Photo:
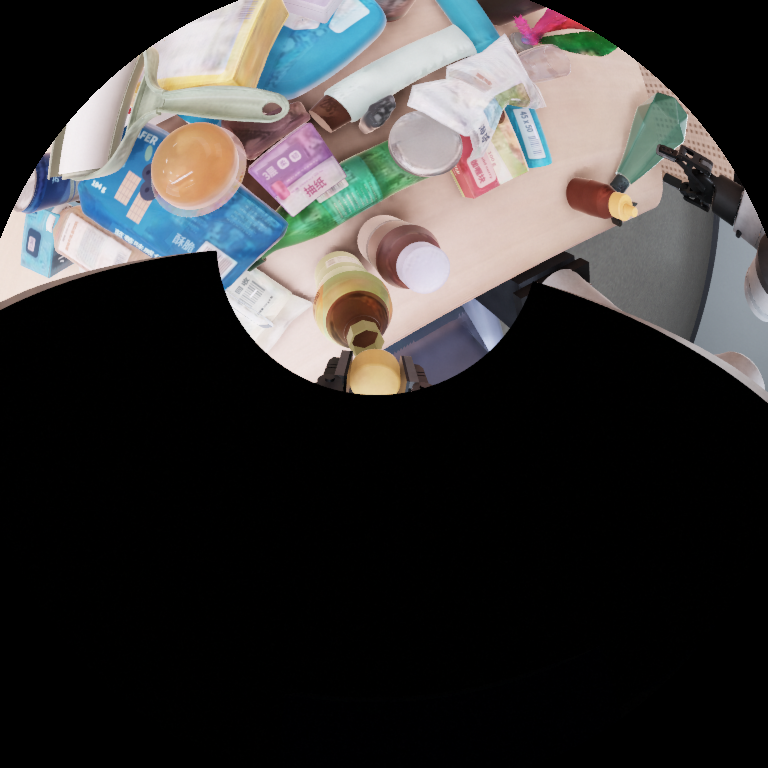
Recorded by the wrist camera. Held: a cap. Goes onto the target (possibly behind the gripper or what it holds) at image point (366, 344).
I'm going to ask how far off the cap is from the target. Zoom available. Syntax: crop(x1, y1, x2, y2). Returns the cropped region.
crop(320, 300, 430, 410)
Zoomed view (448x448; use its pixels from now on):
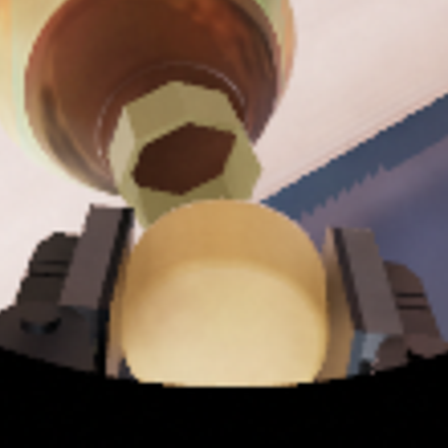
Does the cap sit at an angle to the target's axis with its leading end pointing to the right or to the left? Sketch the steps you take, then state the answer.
Leading end at (224, 279)
10 mm back along its center line: (223, 319)
If it were straight, that would be at (239, 318)
The difference has a component of 14.6 px to the left
At about 6.73 px/mm, that's 14.6 / 6.73 = 2.2 mm
Its rear end leans asin(2.2 / 10) = 13° that way, so its leading end points to the right
Final answer: right
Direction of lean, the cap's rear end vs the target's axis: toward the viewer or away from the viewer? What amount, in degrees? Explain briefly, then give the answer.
Leading end at (224, 279)
10 mm back along its center line: (223, 319)
If it were straight, that would be at (239, 318)
The difference has a component of 3.7 px toward the viewer
At about 5.14 px/mm, that's 3.7 / 5.14 = 0.7 mm
Its rear end leans asin(0.7 / 10) = 4° that way, so its leading end points away from the viewer
Final answer: 4° toward
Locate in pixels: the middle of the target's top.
(191, 179)
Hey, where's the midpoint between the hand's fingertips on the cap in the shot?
(225, 290)
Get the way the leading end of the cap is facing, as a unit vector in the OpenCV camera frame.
[-0.01, -0.63, 0.78]
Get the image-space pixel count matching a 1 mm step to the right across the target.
5.8
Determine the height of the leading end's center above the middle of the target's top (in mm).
27.8
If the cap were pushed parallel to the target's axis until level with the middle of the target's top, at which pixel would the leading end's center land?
(190, 187)
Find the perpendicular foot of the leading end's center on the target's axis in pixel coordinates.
(225, 271)
